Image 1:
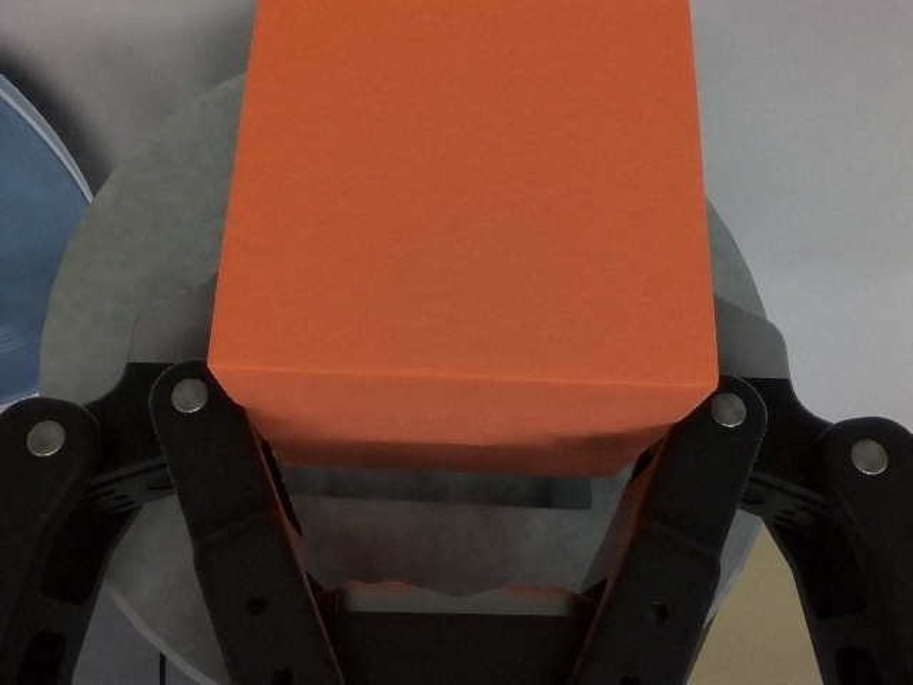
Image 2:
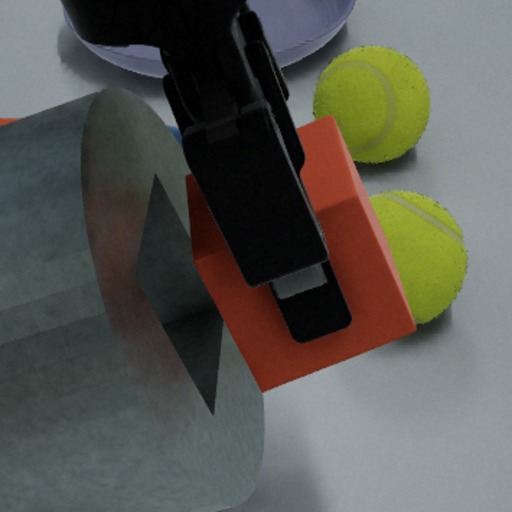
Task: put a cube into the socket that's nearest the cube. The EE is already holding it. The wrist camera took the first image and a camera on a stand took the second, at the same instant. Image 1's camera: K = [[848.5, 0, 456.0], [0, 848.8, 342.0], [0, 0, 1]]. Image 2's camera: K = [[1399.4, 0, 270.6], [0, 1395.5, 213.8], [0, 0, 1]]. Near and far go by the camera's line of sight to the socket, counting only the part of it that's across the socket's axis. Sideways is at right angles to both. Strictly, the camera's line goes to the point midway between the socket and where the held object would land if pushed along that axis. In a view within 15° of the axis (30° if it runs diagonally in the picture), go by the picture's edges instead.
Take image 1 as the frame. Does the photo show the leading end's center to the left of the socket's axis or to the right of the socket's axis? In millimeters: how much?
right, 1.1 mm
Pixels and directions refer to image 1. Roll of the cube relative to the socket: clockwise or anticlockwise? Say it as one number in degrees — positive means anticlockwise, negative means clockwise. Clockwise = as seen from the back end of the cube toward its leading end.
-1
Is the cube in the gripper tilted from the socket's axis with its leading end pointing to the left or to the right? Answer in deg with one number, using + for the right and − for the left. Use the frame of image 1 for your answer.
+8
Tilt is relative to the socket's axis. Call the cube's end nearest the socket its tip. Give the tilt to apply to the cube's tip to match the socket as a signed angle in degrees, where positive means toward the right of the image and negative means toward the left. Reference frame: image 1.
-8°
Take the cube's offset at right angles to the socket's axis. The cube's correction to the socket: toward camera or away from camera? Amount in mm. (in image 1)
Toward camera, 0.6 mm.
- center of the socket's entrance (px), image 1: (437, 346)
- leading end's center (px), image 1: (455, 319)
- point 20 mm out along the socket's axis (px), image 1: (453, 311)
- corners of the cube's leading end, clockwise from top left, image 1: (313, 177), (607, 191), (616, 479), (282, 466)
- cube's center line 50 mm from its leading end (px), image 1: (467, 189)
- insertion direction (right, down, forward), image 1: [-0.18, 0.34, 0.93]
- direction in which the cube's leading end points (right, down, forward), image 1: [-0.03, 0.35, 0.94]
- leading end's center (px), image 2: (222, 282)
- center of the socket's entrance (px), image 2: (183, 291)
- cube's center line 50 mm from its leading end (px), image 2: (350, 231)
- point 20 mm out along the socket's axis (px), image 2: (234, 276)
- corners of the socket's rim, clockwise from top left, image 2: (155, 171), (225, 304), (213, 417), (134, 276)
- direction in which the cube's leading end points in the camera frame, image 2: [-0.92, 0.37, 0.11]
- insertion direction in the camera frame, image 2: [-0.93, 0.30, 0.23]
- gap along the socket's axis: 15.3 mm
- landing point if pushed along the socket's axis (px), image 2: (183, 294)
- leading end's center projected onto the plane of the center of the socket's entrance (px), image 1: (443, 345)
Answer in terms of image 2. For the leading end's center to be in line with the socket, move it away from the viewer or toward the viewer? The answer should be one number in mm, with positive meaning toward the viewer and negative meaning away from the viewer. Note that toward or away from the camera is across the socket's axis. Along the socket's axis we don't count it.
-0.9
